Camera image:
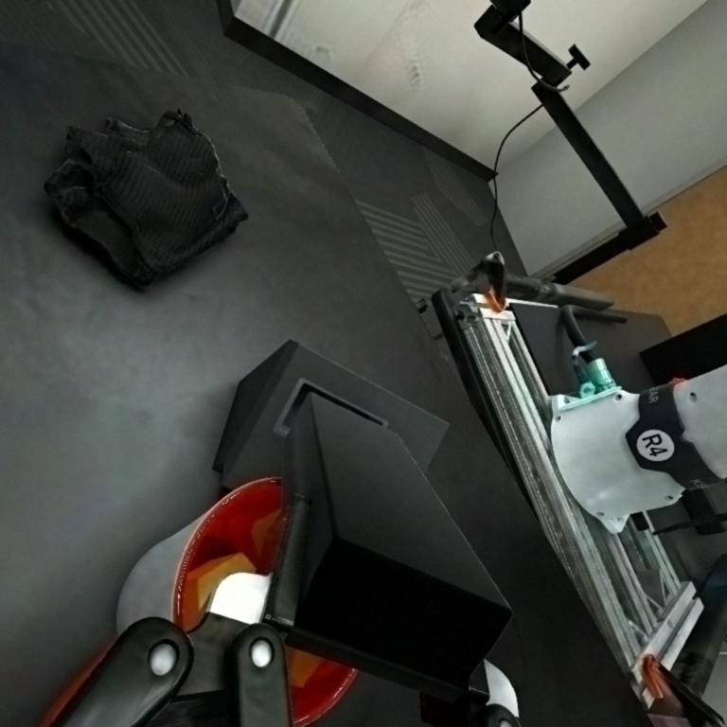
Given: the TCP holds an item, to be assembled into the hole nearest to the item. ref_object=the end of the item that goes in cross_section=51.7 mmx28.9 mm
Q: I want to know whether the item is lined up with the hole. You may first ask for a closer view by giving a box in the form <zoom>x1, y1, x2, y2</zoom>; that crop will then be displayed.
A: <zoom>210, 290, 620, 700</zoom>
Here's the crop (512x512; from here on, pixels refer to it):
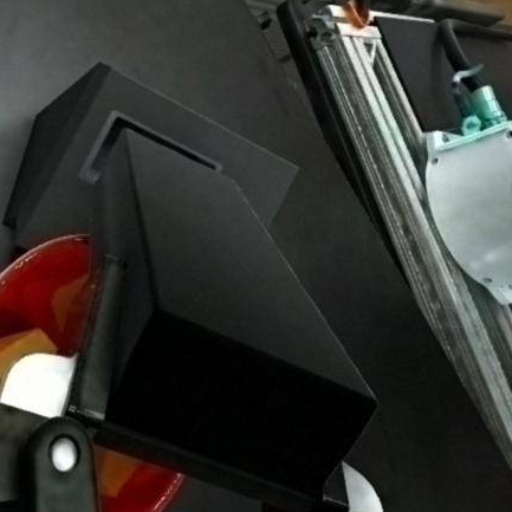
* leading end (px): [163, 183]
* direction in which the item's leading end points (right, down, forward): [-0.15, -0.20, 0.97]
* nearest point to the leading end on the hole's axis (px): [165, 185]
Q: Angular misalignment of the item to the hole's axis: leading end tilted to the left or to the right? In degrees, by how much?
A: 7° right
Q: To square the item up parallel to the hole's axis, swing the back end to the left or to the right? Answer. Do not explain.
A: right
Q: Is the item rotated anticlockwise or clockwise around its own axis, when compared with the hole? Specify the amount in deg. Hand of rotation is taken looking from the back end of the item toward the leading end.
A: 1° anticlockwise
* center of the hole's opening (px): [152, 171]
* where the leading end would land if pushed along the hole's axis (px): [151, 169]
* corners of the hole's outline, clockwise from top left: [117, 115], [217, 166], [186, 223], [84, 176]
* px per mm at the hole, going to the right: 2.2
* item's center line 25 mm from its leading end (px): [171, 208]
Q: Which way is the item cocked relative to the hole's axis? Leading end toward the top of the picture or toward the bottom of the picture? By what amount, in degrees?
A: 6° up
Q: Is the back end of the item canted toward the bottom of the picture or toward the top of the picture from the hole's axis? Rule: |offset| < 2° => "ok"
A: down
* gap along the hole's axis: 24.7 mm
